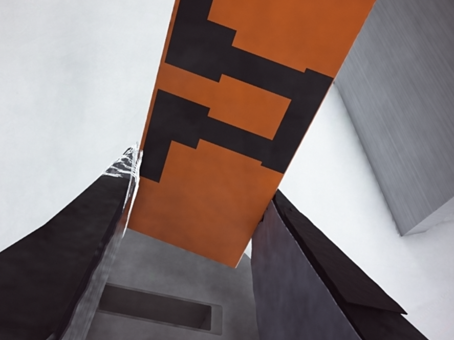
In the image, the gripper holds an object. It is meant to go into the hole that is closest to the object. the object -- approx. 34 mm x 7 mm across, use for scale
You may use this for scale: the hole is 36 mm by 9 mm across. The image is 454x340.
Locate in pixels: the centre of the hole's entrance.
(156, 307)
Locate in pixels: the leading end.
(180, 239)
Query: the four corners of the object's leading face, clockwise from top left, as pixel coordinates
(128, 211), (238, 252), (235, 269), (120, 226)
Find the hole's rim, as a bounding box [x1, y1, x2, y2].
[96, 284, 211, 331]
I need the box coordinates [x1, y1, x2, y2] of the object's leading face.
[120, 211, 238, 269]
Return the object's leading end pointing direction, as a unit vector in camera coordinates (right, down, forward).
[-0.27, 0.75, 0.61]
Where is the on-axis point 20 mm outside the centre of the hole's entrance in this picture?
(170, 271)
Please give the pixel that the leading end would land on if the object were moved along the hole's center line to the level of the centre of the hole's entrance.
(160, 292)
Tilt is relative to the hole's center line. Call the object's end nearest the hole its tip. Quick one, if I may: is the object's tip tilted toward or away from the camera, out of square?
Toward
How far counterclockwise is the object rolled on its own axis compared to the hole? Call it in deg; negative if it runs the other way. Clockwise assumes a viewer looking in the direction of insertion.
-10.9
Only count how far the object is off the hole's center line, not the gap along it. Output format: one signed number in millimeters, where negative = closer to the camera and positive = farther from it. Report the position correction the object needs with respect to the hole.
-5.8
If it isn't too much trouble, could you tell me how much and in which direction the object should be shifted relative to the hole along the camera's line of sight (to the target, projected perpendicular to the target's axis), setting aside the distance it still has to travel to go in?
5.8 mm toward the camera
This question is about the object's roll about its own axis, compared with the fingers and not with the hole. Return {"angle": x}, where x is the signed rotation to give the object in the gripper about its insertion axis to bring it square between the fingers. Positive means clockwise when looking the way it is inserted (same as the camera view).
{"angle": -13.5}
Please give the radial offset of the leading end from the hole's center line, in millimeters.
5.8
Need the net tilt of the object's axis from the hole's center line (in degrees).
4.6
